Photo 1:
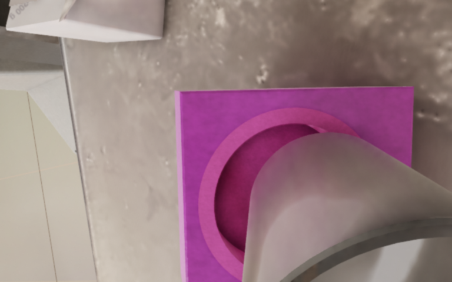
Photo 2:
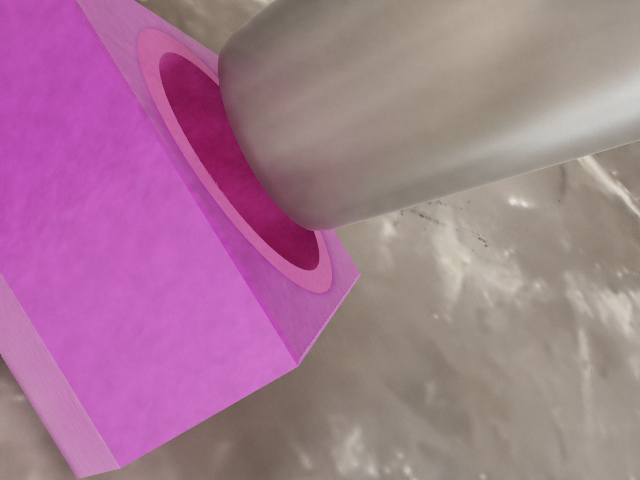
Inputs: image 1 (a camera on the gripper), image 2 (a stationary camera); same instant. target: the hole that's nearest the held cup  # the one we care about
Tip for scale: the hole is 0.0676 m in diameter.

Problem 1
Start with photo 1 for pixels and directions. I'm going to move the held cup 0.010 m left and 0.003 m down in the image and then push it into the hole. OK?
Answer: Not yet. Tilt the held cup's rear end 9° right and 10° up in the image, pivoting on its leading end. Then make that move, and slide it straight in.

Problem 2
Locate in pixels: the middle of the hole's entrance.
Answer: x=292, y=202

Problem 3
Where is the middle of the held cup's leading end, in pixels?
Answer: x=322, y=199

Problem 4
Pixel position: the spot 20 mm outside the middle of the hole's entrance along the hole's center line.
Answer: x=308, y=215

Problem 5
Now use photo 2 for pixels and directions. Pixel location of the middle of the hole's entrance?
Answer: x=248, y=162

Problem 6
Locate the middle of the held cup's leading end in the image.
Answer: x=279, y=137

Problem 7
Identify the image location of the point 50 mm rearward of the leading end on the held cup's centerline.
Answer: x=446, y=54

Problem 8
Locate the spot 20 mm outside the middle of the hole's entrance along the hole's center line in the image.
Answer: x=310, y=120

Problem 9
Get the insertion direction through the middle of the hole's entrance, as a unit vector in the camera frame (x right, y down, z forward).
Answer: [-0.83, 0.52, 0.21]

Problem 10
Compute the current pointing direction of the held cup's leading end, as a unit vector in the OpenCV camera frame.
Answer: [-0.86, 0.35, 0.37]

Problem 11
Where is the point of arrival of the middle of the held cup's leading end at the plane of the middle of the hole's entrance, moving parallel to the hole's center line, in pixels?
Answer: x=254, y=155

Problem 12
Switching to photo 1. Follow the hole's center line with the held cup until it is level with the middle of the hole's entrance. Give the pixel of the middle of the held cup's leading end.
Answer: x=314, y=194

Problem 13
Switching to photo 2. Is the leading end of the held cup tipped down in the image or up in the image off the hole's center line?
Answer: Up

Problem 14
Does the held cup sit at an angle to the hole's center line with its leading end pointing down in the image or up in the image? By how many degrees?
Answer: Up, 8°
